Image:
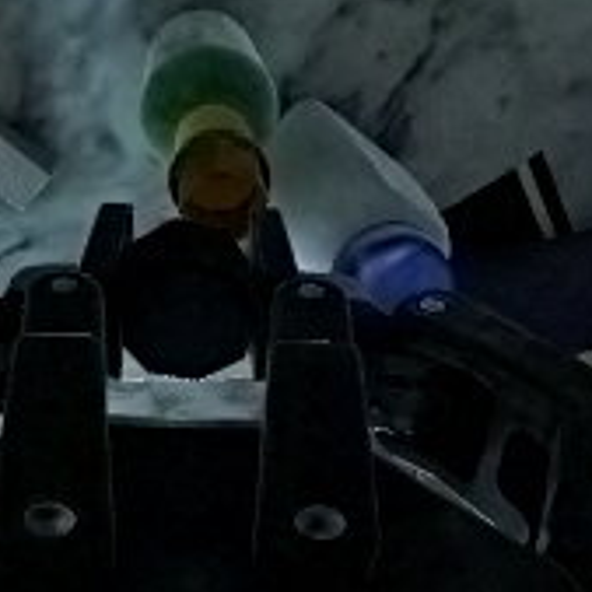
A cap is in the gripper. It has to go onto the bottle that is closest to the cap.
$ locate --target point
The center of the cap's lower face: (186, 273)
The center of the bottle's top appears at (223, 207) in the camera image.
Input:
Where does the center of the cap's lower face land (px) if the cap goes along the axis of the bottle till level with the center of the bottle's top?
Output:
(185, 214)

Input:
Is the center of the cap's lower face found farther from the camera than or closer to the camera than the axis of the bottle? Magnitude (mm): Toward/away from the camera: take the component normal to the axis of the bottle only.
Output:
0.9 mm farther

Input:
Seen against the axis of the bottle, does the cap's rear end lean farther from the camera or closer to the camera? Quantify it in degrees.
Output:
1° farther
